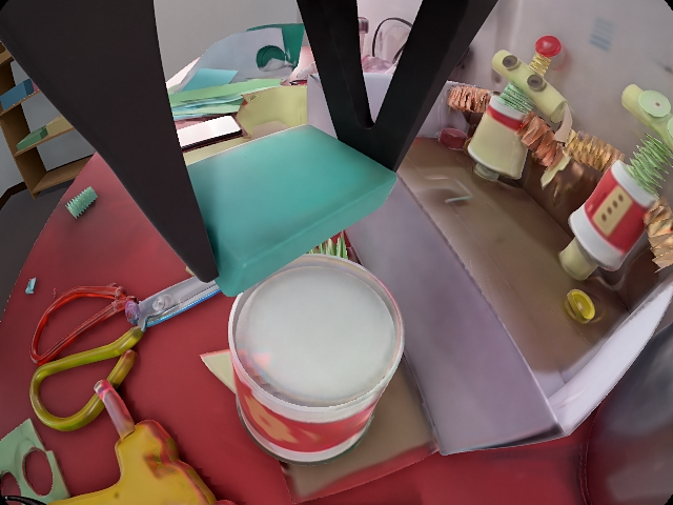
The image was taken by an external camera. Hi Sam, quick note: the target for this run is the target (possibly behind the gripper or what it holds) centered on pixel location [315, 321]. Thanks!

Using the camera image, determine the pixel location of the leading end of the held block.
(269, 200)
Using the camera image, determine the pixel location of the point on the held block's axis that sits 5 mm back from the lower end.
(268, 184)
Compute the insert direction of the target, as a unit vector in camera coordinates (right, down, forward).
[-0.06, 0.68, 0.73]
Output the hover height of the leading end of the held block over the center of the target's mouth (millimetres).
29.9 mm
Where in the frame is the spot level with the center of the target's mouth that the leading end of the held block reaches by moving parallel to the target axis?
(279, 274)
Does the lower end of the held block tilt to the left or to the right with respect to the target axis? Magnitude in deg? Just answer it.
left, 1 degree
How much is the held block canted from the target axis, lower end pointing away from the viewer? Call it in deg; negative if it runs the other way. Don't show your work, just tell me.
2
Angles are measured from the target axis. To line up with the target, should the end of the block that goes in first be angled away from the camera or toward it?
toward
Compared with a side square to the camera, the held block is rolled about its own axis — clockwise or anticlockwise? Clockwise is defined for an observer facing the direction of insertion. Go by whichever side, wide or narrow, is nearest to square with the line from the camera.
anticlockwise
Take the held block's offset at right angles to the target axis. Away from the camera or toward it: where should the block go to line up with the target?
Toward it
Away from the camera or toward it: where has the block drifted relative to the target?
Away from it
